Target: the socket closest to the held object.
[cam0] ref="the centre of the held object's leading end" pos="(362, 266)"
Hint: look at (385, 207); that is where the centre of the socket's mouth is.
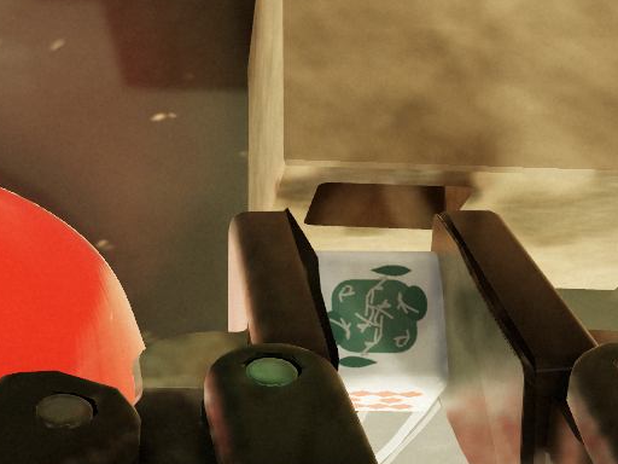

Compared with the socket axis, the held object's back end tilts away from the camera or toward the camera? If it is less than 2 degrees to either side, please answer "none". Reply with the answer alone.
none

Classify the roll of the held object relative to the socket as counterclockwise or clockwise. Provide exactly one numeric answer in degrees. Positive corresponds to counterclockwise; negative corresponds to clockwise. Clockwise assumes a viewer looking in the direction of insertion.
2

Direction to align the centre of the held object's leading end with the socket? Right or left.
Right

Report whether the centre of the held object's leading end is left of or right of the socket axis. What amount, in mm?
Left, 2.8 mm

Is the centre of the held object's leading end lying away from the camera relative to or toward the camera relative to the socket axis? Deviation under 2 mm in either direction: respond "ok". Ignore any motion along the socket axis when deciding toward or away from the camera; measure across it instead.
Away

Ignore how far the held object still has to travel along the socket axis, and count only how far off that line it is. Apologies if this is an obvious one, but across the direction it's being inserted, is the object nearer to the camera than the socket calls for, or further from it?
further

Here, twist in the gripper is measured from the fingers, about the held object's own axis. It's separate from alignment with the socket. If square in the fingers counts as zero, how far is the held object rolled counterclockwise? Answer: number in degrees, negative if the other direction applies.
4
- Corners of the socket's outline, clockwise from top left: (319, 181), (476, 187), (444, 230), (302, 225)
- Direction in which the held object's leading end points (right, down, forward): [0.03, -0.93, 0.37]
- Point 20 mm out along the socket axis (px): (390, 375)
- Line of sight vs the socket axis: 73 degrees
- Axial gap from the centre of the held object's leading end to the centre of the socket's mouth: 6.6 mm
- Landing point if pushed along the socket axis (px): (361, 213)
